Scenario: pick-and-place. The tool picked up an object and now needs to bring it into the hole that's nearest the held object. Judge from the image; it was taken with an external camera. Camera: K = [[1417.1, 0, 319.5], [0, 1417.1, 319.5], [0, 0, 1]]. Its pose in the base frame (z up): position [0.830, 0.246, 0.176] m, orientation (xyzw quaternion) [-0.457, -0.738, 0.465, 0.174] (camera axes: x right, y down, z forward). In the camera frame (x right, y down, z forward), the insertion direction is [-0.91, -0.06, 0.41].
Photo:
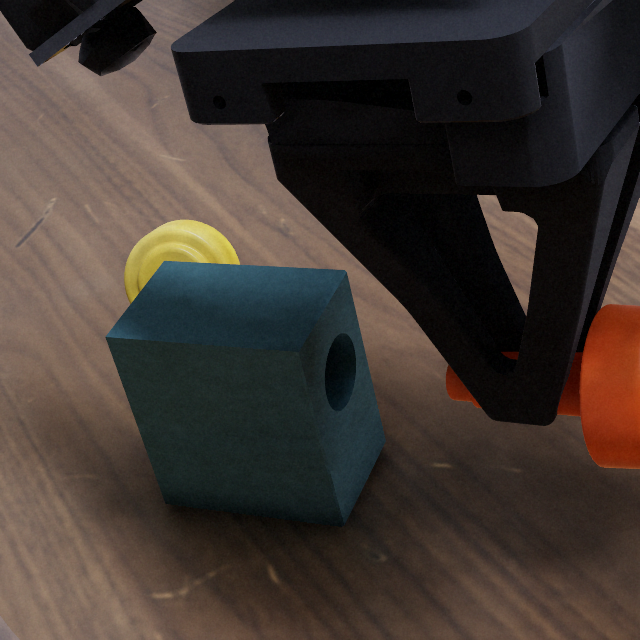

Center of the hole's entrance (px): x=340, y=372
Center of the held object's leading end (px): x=454, y=378
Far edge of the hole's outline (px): x=355, y=373
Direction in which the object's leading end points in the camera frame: [-0.87, -0.02, 0.50]
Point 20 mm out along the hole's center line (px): x=420, y=378
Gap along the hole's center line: 31.5 mm
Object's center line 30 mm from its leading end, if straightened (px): x=589, y=389
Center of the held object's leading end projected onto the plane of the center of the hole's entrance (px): x=323, y=367
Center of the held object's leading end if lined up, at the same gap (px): x=468, y=382
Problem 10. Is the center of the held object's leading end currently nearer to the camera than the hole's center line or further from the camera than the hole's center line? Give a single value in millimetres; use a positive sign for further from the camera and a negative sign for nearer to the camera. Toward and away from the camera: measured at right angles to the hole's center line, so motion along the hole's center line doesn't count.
-10.4
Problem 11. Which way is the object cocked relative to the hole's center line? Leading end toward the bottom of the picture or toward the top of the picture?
Down
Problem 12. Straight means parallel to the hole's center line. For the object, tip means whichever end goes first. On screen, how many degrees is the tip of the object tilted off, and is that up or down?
1.8°, down
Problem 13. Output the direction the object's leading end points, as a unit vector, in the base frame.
[0.10, -0.99, -0.09]
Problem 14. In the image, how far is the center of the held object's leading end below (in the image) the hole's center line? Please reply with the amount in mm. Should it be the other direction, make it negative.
-0.7
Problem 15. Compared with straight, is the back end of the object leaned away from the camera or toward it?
Toward the camera
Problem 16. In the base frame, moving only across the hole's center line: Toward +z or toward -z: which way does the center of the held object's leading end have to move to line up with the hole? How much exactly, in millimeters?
-z, 6.6 mm
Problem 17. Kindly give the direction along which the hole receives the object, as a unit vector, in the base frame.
[0.17, -0.99, 0.00]
